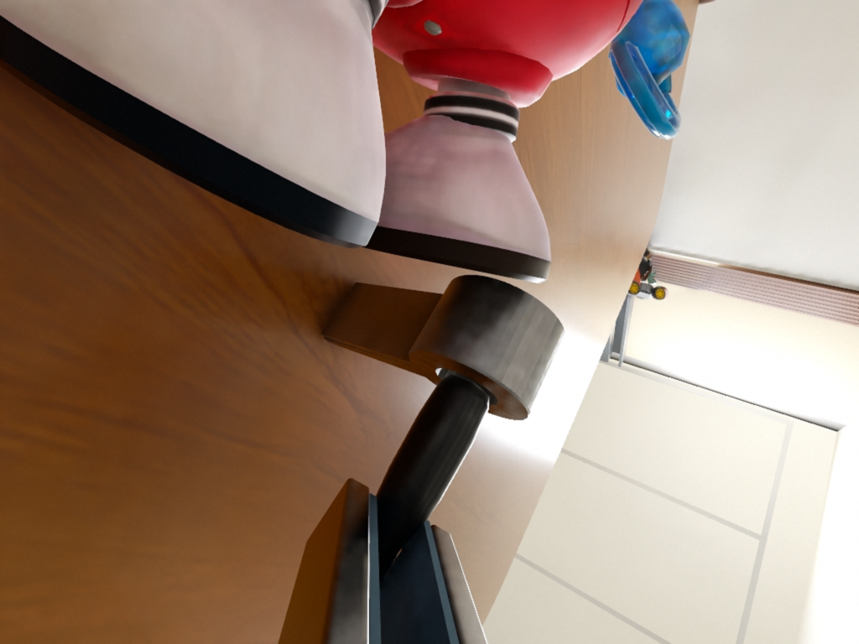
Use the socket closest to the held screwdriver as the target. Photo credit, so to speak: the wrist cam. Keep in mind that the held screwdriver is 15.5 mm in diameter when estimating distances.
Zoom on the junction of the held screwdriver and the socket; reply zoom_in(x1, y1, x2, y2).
zoom_in(280, 290, 590, 600)
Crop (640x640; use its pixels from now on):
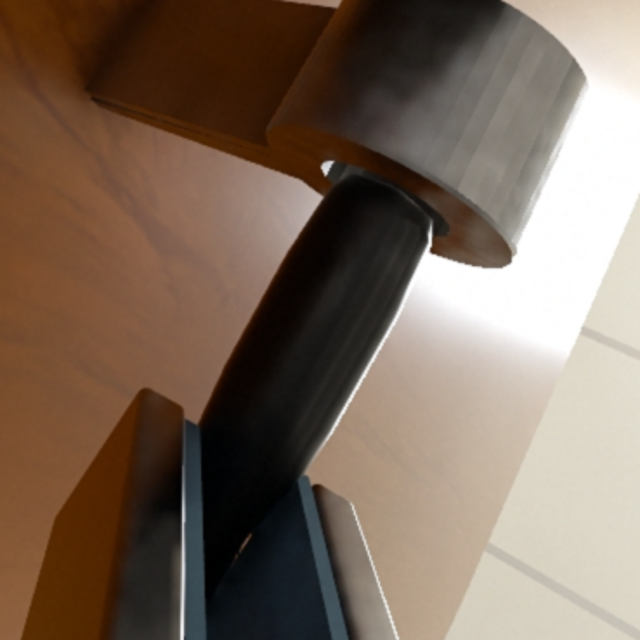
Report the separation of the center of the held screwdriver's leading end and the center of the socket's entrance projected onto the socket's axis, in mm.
1.5
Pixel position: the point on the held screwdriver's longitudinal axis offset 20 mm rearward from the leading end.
(316, 330)
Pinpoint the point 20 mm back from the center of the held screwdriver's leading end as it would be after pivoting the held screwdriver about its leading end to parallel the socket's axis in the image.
(320, 333)
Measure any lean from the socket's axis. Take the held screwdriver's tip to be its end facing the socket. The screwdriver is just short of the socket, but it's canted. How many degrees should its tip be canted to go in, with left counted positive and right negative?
+2°
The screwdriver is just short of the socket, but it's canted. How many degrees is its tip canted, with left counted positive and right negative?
-2°
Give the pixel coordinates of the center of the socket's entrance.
(384, 199)
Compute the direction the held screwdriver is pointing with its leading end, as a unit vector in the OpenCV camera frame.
[0.50, -0.85, 0.15]
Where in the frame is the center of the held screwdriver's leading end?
(395, 188)
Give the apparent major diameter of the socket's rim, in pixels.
145
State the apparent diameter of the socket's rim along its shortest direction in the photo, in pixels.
36
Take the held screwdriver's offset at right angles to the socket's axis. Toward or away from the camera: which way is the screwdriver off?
Toward the camera
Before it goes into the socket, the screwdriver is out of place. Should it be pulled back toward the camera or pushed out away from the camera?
Pushed out
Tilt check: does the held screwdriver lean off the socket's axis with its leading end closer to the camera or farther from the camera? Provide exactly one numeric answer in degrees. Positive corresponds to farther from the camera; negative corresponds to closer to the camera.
-11
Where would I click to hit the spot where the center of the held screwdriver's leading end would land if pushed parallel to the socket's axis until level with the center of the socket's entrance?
(401, 177)
